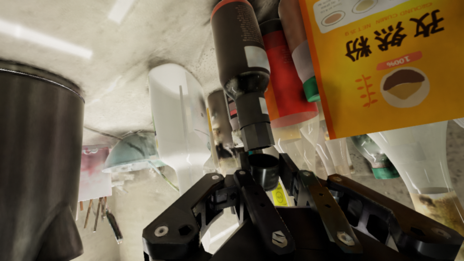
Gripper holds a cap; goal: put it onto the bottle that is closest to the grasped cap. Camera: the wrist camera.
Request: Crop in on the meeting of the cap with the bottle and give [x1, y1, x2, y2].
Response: [220, 100, 320, 200]
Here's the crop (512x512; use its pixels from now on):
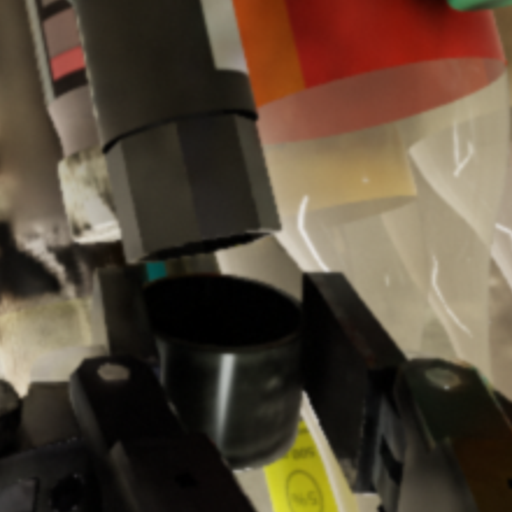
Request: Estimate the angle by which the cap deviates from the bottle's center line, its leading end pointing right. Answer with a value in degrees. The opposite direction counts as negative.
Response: +14.8
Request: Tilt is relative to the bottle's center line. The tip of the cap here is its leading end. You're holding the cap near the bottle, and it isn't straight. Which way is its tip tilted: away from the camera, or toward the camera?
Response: toward
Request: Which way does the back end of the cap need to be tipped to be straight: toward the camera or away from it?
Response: The back end needs to be tipped toward the camera.
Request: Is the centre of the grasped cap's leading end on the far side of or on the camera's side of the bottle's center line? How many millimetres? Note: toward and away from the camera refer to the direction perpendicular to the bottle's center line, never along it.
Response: Can't tell exactly from this view: somewhere between 9.0 mm to the camera's side and 9.0 mm to the far side. I'd look again from closer, or from another side.
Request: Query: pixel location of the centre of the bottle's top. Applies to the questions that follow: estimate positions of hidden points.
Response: (203, 247)
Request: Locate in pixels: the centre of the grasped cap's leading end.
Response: (216, 307)
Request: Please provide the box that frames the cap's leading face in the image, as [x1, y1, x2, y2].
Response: [125, 270, 310, 351]
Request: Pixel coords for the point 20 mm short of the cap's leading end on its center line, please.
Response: (210, 405)
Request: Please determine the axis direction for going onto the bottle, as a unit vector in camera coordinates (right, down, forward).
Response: [-0.19, -0.96, 0.22]
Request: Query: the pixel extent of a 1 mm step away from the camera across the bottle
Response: 0.5
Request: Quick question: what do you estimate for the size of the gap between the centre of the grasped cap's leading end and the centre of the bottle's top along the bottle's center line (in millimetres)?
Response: 10.9 mm
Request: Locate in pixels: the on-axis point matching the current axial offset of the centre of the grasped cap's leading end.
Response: (216, 306)
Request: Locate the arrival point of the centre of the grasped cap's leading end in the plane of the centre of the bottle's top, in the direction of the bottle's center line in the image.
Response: (203, 248)
